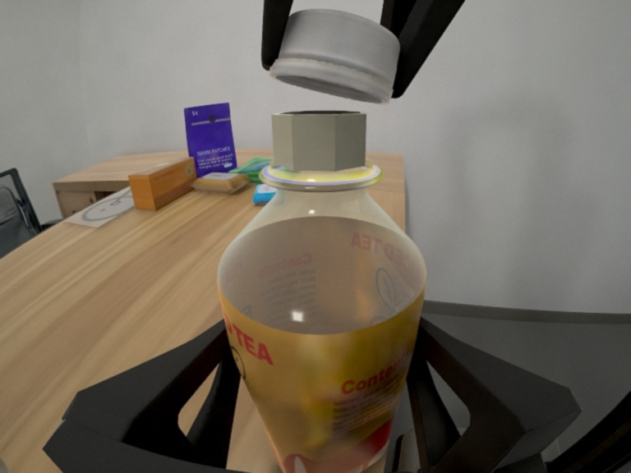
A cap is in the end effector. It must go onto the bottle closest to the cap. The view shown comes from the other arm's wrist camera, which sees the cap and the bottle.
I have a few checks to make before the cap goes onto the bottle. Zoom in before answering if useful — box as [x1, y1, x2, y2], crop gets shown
[220, 0, 410, 190]
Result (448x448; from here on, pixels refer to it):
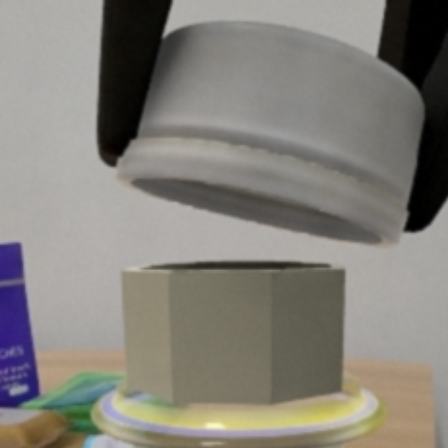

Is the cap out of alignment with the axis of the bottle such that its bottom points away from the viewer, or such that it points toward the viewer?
Toward

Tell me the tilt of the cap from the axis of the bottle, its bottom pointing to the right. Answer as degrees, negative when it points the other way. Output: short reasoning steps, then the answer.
Bottom at [256, 210]
10 mm back along its center line: [279, 122]
If it were straight, that would be at [255, 118]
The difference has a component of 23.7 px to the right
At about 9.79 px/mm, that's 23.7 / 9.79 = 2.4 mm
Its rear end leans asin(2.4 / 10) = 14° that way, so its bottom points to the left
=> -14
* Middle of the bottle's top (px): [237, 264]
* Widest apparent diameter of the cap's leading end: 292 px
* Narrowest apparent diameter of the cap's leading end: 33 px
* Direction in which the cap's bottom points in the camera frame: [-0.23, 0.89, 0.39]
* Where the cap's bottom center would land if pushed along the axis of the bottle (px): [257, 264]
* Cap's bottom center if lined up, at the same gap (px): [236, 210]
